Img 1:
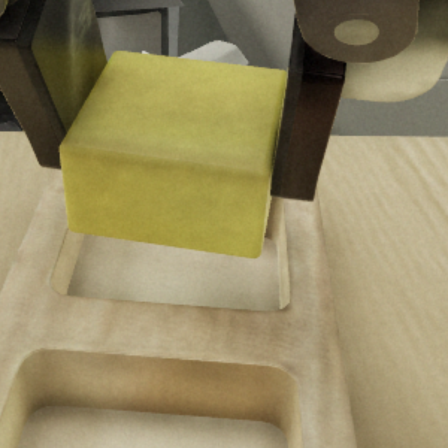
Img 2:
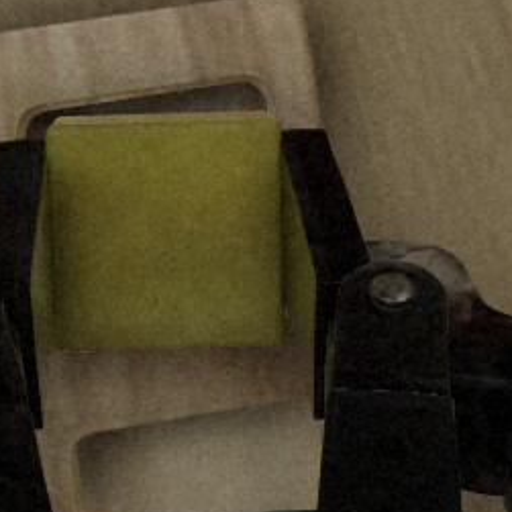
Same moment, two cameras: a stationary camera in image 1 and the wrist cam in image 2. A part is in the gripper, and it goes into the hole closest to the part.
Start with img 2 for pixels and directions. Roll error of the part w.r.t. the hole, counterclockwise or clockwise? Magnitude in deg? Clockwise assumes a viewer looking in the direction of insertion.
6.9° clockwise
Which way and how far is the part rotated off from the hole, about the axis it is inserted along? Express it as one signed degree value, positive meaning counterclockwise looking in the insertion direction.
-6.9°
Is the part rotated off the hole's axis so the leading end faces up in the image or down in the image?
Up
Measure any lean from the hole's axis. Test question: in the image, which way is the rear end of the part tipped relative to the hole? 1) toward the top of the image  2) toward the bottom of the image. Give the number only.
2
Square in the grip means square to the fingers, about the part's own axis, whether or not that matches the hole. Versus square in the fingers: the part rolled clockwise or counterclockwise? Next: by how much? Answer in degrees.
1.0° clockwise
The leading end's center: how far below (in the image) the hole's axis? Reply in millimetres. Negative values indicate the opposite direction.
0.4
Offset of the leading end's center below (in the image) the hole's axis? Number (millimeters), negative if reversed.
0.4
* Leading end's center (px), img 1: (181, 189)
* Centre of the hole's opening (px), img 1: (176, 234)
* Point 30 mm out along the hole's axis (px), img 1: (184, 80)
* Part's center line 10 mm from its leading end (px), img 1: (182, 141)
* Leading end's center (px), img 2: (165, 217)
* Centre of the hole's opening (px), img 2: (161, 213)
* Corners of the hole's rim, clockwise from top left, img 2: (13, 109), (269, 70), (308, 318), (51, 359)
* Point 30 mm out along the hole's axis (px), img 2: (163, 215)
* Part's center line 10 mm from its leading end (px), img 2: (166, 228)
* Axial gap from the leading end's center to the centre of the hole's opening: 10.0 mm
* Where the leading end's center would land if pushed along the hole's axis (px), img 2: (164, 216)
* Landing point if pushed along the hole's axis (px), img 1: (179, 236)
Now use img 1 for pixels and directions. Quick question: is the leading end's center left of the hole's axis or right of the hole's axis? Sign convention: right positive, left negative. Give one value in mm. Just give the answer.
0.4
